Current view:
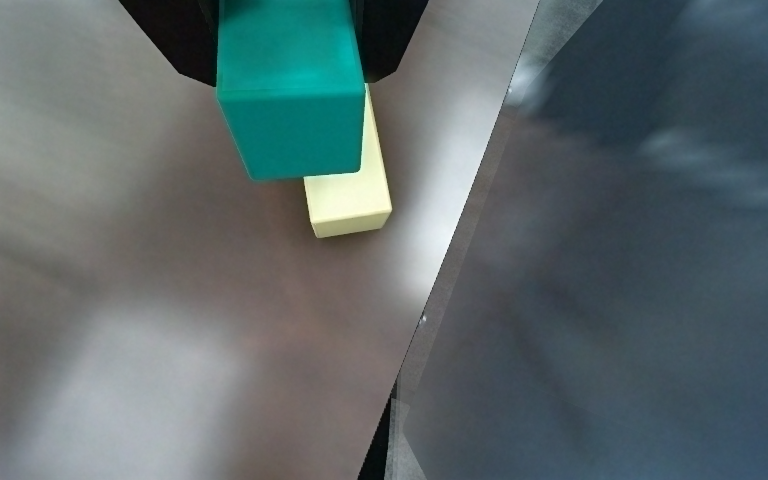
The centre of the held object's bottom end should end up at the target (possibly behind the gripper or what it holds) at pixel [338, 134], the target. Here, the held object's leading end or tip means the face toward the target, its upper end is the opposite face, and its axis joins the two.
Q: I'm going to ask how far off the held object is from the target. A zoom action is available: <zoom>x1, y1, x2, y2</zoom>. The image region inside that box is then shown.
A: <zoom>100, 0, 510, 410</zoom>
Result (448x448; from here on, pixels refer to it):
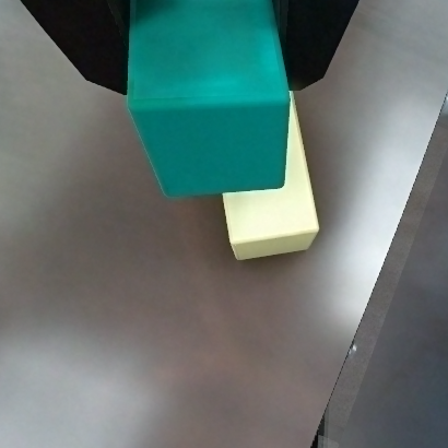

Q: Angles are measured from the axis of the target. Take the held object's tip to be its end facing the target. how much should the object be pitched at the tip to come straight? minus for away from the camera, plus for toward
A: -15°

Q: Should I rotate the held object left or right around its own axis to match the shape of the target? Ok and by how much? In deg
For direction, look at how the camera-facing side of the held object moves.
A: 3° right

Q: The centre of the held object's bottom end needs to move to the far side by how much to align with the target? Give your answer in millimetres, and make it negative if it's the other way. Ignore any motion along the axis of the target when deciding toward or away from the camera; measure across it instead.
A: -4

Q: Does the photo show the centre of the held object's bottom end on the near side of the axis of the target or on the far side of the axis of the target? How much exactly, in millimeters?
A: 4 mm to the far side

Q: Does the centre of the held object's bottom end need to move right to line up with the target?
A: Yes

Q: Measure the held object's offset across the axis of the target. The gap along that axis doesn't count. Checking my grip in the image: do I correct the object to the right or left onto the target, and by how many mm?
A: Right, 11 mm
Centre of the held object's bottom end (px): [217, 102]
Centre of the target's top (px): [260, 147]
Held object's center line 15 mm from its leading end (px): [210, 53]
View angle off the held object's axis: 47°
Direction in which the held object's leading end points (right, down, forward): [-0.09, 0.42, 0.90]
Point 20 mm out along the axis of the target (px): [260, 113]
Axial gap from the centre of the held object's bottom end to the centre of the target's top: 20 mm
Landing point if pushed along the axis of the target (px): [224, 137]
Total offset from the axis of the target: 12 mm
